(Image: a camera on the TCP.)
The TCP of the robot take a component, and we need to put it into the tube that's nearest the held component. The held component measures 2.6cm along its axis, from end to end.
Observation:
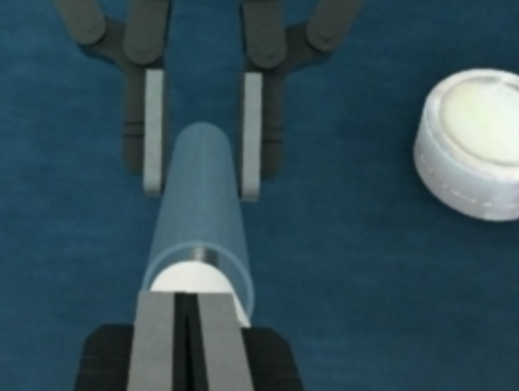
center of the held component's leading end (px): [192, 303]
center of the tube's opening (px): [197, 297]
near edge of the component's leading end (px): [193, 259]
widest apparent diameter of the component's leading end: 89 px
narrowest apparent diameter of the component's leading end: 86 px
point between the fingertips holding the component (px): [187, 377]
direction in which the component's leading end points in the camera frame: [0.08, -0.07, 0.99]
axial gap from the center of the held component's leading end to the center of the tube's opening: 14.4 mm
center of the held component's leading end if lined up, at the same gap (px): [197, 321]
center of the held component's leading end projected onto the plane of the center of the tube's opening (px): [192, 281]
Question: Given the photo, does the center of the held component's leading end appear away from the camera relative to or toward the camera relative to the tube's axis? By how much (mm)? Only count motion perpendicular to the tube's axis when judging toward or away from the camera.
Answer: 3.1 mm toward
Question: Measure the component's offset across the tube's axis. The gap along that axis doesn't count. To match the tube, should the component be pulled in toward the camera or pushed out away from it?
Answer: Pushed out
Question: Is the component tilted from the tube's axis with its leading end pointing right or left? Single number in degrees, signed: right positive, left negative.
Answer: -1
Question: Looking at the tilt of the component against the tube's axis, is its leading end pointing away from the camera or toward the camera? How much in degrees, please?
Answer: 5° toward
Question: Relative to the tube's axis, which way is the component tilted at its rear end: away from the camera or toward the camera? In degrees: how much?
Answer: 5° away
